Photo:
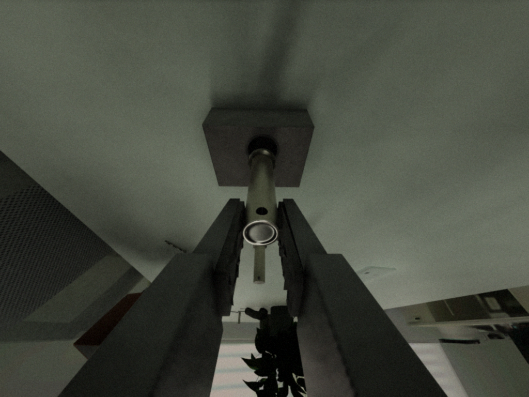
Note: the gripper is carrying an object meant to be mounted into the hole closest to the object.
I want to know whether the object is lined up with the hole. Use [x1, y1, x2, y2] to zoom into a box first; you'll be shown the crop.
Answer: [160, 60, 350, 250]
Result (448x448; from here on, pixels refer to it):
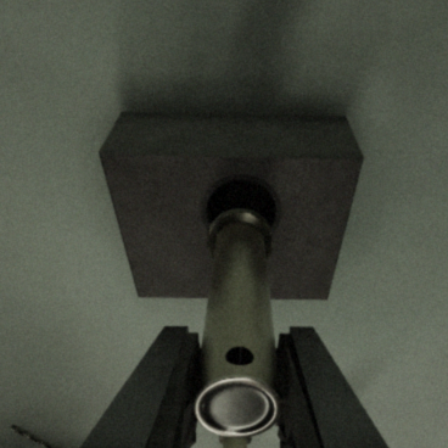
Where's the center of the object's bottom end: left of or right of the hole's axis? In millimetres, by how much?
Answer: 0 mm
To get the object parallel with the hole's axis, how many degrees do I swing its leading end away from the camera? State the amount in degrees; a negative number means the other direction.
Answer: -13
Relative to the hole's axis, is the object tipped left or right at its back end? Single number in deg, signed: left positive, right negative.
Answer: 0
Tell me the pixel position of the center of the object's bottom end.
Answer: (240, 240)
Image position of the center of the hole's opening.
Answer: (241, 213)
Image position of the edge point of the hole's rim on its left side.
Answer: (206, 212)
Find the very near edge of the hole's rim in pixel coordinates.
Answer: (241, 180)
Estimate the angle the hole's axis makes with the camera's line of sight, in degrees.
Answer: 32°
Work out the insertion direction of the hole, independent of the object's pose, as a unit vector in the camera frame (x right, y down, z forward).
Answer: [0.00, -0.75, 0.66]
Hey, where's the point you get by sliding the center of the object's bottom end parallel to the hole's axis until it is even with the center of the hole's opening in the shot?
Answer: (240, 213)
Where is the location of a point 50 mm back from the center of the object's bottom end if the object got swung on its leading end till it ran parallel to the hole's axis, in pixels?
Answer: (237, 392)
